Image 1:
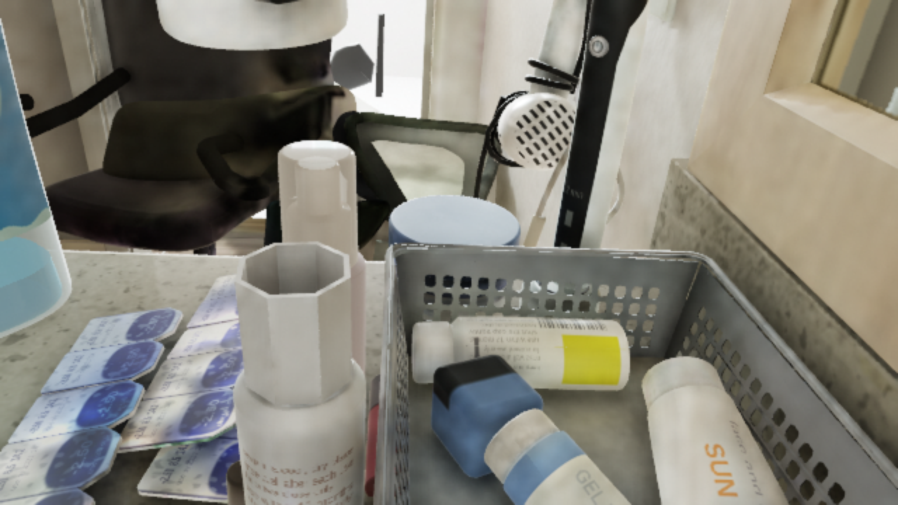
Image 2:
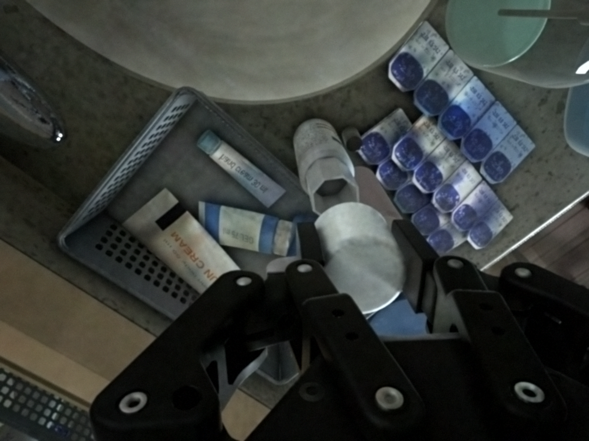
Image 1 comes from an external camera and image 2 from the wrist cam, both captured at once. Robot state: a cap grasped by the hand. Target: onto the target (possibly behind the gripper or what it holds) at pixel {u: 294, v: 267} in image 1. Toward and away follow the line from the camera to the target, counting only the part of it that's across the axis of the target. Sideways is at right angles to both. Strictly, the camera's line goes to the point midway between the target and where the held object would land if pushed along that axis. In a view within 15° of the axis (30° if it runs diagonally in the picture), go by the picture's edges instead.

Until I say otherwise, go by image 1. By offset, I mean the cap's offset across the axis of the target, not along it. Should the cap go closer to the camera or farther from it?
Farther
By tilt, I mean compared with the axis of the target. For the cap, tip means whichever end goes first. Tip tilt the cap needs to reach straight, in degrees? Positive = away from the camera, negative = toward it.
-3°
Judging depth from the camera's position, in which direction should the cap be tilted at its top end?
Away from the camera's position
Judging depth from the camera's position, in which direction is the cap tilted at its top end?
Toward the camera's position
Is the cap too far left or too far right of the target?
left
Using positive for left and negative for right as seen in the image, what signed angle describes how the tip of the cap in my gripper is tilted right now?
-3°
